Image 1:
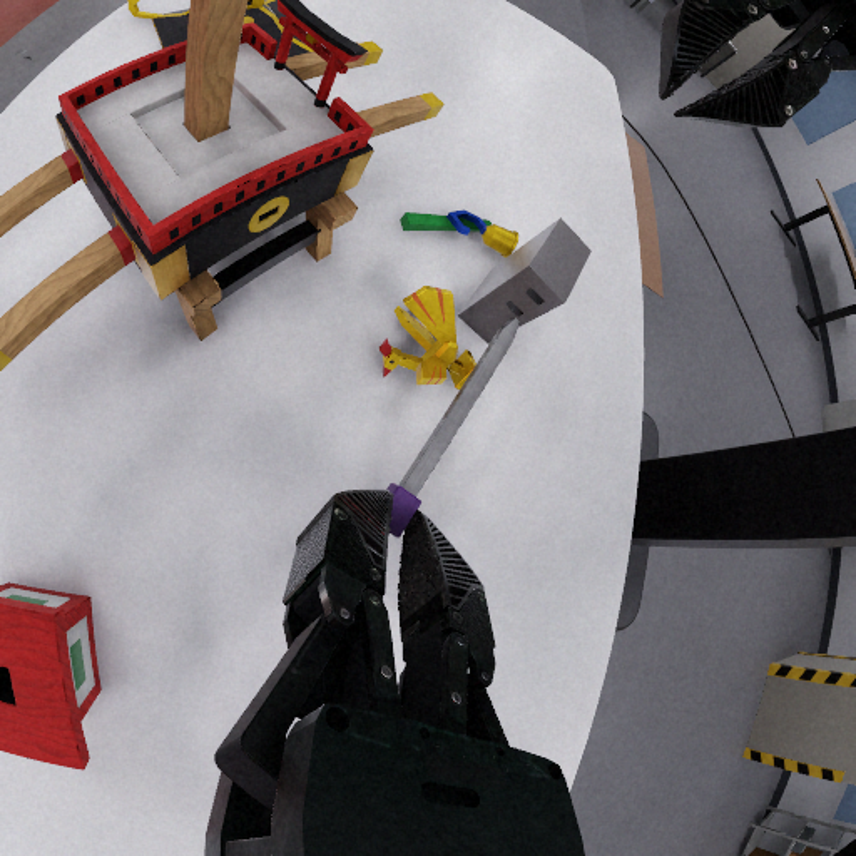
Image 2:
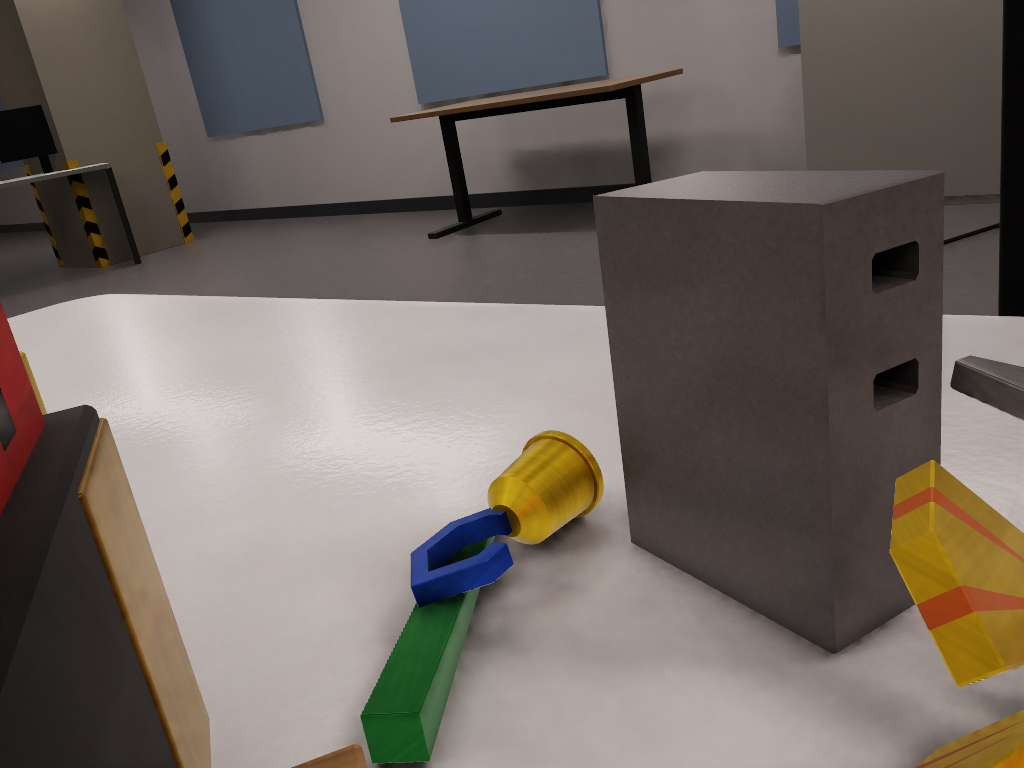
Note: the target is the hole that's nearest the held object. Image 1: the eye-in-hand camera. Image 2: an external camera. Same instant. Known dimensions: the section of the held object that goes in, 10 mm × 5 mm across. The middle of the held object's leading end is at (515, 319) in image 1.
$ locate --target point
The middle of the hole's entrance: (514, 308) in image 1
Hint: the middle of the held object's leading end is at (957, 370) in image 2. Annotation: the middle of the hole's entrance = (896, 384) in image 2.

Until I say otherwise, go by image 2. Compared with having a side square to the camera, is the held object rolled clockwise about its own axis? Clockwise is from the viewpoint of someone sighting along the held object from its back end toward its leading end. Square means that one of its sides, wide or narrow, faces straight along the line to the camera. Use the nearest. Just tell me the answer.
no

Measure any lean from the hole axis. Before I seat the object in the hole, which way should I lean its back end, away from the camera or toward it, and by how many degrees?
Toward the camera, by 5 degrees.

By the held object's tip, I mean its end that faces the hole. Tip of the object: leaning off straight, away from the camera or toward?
Toward

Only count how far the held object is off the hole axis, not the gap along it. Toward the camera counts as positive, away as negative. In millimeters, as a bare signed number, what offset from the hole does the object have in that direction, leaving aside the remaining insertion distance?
-1.9

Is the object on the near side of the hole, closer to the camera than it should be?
No

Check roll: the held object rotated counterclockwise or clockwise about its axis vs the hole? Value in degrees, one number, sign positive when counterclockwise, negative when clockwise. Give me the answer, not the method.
-6

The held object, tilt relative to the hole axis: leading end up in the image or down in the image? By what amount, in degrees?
up, 6°

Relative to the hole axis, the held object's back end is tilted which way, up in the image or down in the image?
down
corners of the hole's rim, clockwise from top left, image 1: (504, 304), (510, 300), (524, 313), (517, 317)
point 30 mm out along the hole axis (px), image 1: (492, 343)
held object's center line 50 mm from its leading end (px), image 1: (472, 388)
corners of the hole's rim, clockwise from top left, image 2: (873, 375), (918, 356), (918, 392), (873, 412)
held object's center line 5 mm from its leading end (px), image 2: (989, 380)
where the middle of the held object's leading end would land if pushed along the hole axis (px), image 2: (909, 361)
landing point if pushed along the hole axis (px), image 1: (521, 310)
